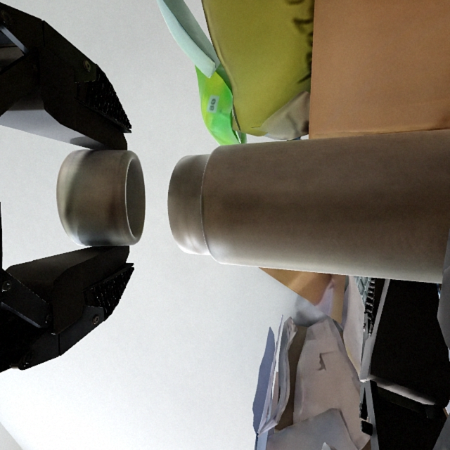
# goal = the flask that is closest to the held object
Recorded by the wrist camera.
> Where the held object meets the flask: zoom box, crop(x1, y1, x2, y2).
crop(60, 120, 260, 320)
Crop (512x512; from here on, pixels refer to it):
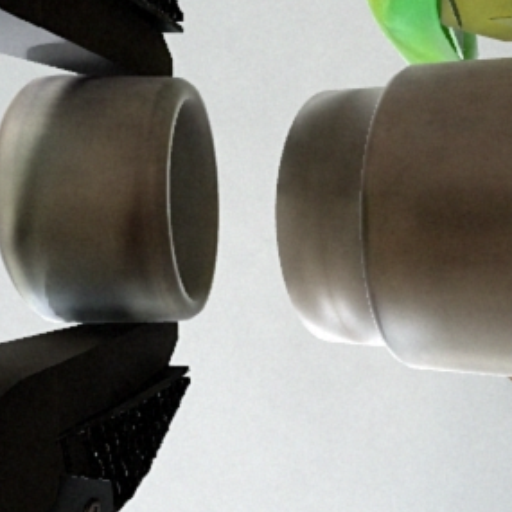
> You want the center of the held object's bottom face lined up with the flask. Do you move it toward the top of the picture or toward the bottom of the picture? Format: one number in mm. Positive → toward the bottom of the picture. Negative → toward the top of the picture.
4.1
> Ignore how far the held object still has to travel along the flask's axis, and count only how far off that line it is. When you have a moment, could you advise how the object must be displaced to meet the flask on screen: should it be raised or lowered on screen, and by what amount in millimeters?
Lowered, 4.1 mm
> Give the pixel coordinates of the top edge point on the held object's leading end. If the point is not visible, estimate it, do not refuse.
[193, 80]
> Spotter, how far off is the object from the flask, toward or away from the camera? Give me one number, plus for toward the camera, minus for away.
-12.9 mm
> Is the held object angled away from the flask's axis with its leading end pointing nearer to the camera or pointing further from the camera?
further
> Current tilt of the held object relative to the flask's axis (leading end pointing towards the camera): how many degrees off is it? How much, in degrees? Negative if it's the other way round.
-25
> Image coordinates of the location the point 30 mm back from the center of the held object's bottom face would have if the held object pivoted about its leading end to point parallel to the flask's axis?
[106, 201]
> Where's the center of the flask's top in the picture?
[338, 218]
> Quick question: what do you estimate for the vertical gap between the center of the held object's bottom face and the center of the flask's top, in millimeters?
47.2 mm
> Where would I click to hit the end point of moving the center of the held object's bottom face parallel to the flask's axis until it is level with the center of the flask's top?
[362, 200]
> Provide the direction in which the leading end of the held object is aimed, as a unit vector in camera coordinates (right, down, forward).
[0.99, -0.01, 0.12]
